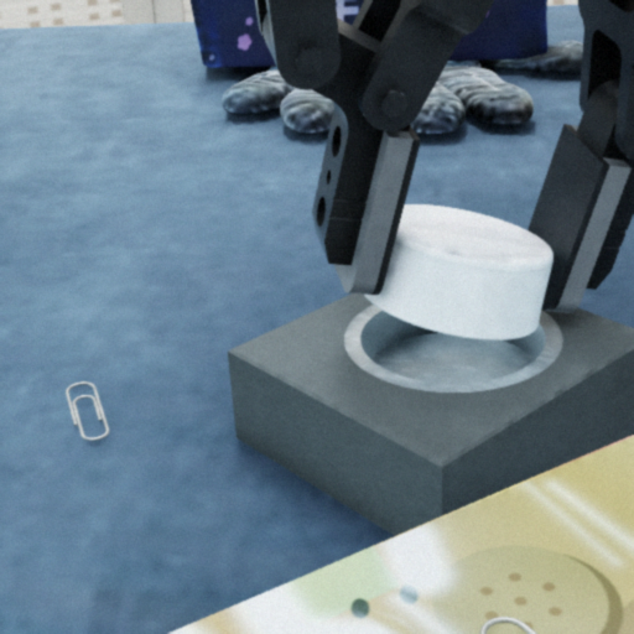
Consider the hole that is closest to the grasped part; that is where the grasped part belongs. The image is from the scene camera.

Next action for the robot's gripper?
Swing the grasped part's back end 13 degrees to the left and 8 degrees toward the viewer, pivoting on its lower end. Shift the grasped part 1 mm to the right and 2 mm toward the viewer. Then push it straight in.
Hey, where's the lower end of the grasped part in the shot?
[448, 303]
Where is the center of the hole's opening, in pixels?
[452, 336]
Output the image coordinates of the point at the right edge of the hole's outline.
[545, 336]
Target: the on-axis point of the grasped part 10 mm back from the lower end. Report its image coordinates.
[458, 262]
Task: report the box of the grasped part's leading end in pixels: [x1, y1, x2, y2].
[360, 271, 538, 341]
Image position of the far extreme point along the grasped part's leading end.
[446, 276]
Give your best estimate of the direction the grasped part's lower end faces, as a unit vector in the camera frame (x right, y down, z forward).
[-0.18, 0.92, 0.35]
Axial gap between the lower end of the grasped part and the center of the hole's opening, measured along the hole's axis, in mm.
7 mm
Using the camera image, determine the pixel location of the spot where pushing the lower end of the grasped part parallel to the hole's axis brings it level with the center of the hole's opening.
[448, 332]
